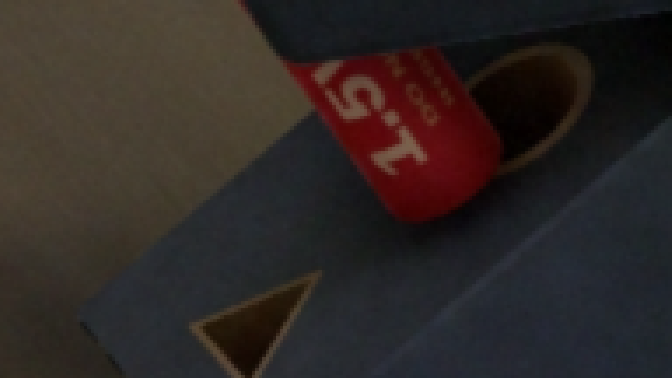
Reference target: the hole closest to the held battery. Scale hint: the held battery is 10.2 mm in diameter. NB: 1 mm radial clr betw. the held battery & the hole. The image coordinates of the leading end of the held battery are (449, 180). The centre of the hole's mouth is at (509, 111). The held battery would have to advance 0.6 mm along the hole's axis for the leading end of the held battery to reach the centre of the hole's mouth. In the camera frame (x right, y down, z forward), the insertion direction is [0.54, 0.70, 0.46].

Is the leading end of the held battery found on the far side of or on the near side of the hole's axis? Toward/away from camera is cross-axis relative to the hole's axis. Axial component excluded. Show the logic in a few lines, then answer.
Leading end at (449, 180), hole at (509, 111)
Gap along the axis ≈ 0.6 mm
Pushed straight in, it lands at (453, 185)
Its miss has a component of 27.5 px to the near side
Scale that way ≈ 7.15 px/mm
Offset = 27.5 / 7.15 = 3.8 mm
Answer: near side
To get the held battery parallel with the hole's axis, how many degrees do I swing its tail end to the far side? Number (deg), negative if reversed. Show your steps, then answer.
If it were straight, the held battery would be seen about 56° from end-on
It's seen about 62° from end-on
Its tail end leans 62 - 56 = 6° to the far side, so its leading end points to the near side
Answer: -6
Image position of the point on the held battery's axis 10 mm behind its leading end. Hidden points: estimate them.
(381, 84)
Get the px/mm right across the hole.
12.8
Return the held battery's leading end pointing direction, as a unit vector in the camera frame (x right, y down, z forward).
[0.55, 0.75, 0.37]
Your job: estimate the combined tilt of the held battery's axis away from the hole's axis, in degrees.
6
